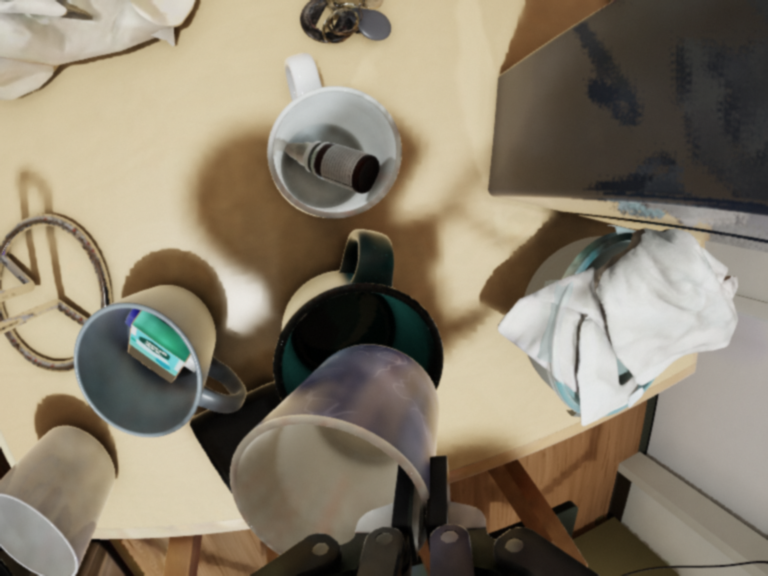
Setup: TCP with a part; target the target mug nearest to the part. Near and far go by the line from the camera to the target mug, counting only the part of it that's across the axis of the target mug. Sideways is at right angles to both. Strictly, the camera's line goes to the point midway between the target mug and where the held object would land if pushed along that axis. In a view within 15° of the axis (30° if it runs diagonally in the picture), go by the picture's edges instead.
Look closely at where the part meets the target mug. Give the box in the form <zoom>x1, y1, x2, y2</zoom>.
<zoom>160, 166, 570, 576</zoom>
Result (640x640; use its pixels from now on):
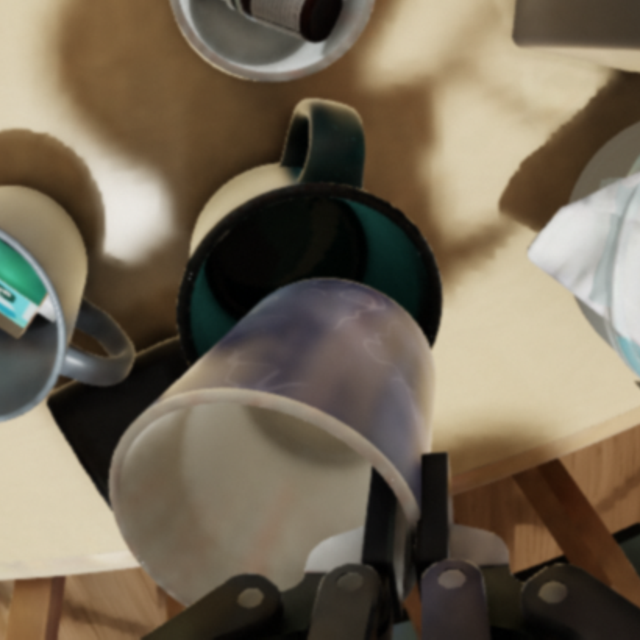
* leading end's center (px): (332, 376)
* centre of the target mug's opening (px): (315, 317)
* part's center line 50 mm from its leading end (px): (299, 446)
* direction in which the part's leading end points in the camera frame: [0.17, -0.14, 0.98]
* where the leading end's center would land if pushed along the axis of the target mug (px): (322, 355)
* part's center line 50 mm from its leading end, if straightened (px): (368, 451)

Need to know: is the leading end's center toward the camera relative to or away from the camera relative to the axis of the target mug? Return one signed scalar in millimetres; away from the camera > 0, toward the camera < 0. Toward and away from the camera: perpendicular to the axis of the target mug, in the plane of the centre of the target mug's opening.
16.0

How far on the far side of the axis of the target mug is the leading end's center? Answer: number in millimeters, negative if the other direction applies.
16.0

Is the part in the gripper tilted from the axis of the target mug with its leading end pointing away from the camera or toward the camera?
away

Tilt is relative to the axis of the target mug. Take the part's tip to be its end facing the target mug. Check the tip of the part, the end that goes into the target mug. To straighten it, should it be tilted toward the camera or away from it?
Toward the camera

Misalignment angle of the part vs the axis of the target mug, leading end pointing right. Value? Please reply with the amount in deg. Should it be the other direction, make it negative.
20

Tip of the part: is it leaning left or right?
Right.
